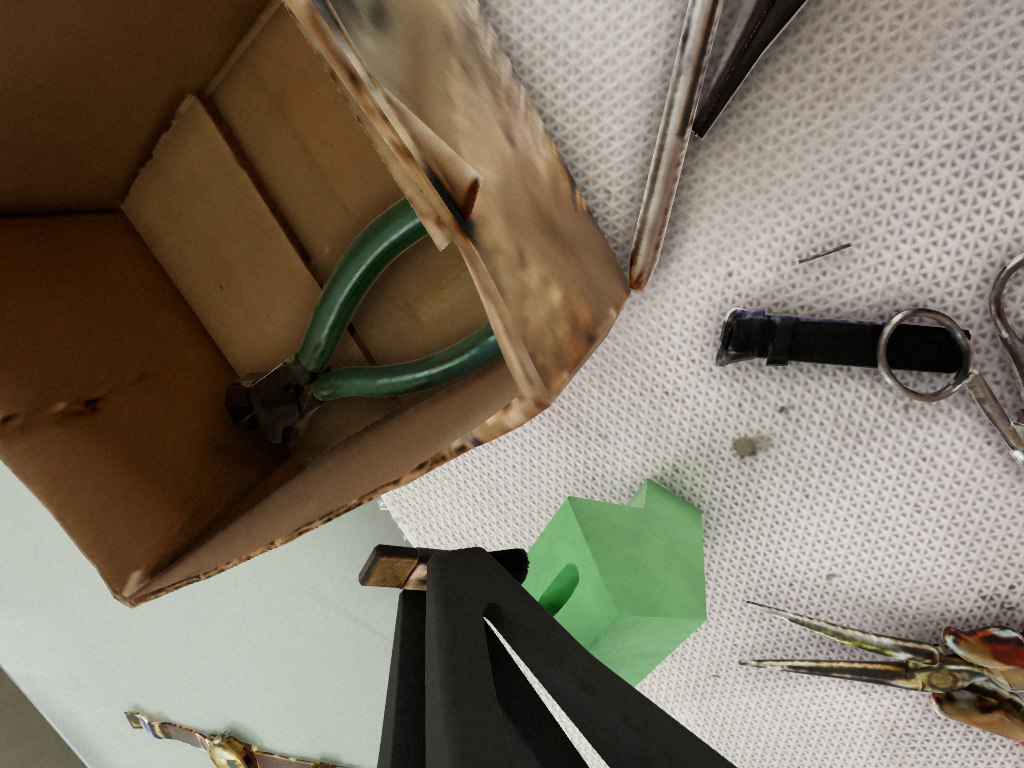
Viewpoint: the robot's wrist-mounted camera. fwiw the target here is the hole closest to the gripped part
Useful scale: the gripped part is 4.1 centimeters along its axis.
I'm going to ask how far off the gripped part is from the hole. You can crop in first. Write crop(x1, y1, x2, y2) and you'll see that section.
crop(290, 410, 640, 760)
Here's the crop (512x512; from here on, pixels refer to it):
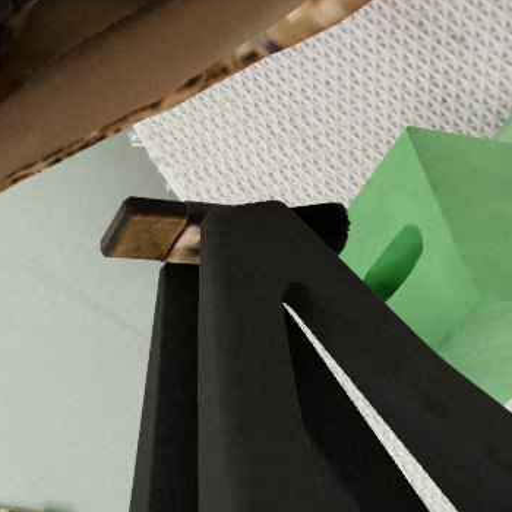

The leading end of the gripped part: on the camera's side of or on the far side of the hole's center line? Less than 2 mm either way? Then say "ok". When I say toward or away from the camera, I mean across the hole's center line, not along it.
camera's side

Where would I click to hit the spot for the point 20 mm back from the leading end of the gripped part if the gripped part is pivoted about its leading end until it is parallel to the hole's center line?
(234, 236)

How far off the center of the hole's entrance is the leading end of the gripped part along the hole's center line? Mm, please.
16.3 mm

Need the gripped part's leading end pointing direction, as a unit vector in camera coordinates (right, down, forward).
[0.84, 0.25, 0.49]

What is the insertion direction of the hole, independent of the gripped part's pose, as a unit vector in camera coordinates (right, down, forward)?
[0.87, 0.24, 0.44]

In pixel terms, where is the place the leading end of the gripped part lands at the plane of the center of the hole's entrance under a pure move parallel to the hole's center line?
(412, 251)

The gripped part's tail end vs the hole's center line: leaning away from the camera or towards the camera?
towards

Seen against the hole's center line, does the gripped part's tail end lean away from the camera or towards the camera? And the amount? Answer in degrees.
3.4° towards

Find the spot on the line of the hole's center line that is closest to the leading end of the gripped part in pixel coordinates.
(317, 264)

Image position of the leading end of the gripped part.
(338, 244)

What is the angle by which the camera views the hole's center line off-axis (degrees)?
55.5

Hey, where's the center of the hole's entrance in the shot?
(391, 269)

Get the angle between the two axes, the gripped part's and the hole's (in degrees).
3.4
